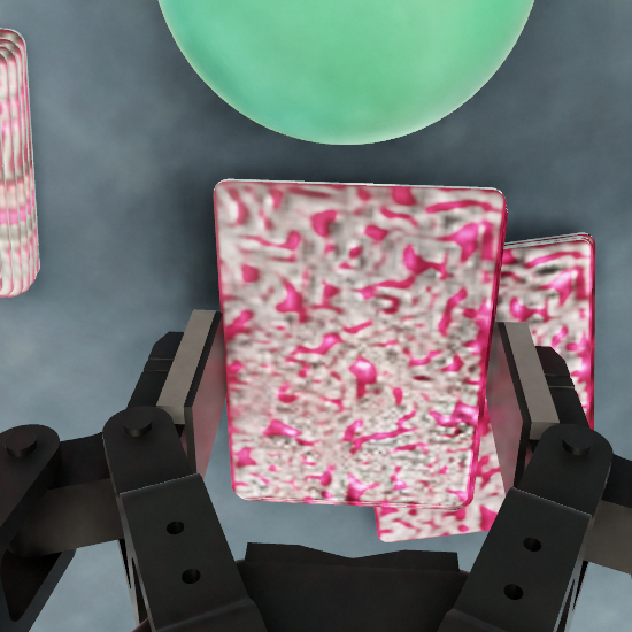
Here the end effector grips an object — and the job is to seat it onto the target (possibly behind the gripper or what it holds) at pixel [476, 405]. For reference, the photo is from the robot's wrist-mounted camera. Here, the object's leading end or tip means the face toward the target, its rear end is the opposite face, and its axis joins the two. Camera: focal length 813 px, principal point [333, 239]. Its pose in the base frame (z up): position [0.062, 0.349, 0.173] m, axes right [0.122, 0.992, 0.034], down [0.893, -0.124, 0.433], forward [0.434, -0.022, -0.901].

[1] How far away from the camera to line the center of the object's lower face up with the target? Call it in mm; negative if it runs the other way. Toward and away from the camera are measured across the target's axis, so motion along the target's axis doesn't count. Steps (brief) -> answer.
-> Leading end at [359, 365], target at [476, 405]
Gap along the axis ≈ 10.8 mm
Pushed straight on, it lands at [357, 339]
Its miss has a component of 89.1 px nearer to the camera
Scale that way ≈ 3.3 px/mm
Offset = 89.1 / 3.3 = 27.0 mm
Answer: +27.0
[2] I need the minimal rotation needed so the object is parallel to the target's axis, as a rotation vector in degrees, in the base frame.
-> [-5, -3, 0]
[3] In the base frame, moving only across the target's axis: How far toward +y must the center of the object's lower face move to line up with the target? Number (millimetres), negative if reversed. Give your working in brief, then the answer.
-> Move to the right ≈ 25.6 mm, along [-0.10, 0.99, 0.00]
Move further from the camera ≈ 27.0 mm, along [0.99, 0.10, 0.00]
y: 25.6 × 0.99 + 27.0 × 0.1 = 28.0 mm
Answer: +28.0
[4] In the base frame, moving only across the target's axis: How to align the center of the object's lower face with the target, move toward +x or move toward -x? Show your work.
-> Move to the right ≈ 25.6 mm, along [-0.10, 0.99, 0.00]
Move further from the camera ≈ 27.0 mm, along [0.99, 0.10, 0.00]
x: 25.6 × -0.1 + 27.0 × 0.99 = 24.2 mm
Answer: +x
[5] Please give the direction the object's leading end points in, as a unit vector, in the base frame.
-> [-0.05, 0.09, -0.99]
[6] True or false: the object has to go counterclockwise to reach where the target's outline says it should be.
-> True.
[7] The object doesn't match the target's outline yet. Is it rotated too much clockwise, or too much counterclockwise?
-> It's rotated too much clockwise.
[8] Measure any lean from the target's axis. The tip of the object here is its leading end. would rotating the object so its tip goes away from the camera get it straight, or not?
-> yes
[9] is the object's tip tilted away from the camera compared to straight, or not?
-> no
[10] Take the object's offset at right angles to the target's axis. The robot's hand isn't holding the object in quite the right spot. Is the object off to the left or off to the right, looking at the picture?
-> It's off to the left.
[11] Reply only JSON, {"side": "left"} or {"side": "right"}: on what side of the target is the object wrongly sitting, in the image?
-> {"side": "left"}
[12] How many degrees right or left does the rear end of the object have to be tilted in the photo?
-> 5° right.
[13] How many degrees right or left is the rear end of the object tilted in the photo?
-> 5° left.
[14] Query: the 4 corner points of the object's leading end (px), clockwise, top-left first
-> [221, 191], [509, 197], [471, 505], [242, 496]
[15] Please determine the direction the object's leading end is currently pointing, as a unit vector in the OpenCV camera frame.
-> [0.05, -0.49, 0.87]
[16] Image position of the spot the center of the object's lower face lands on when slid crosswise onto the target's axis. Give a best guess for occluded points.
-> [485, 433]
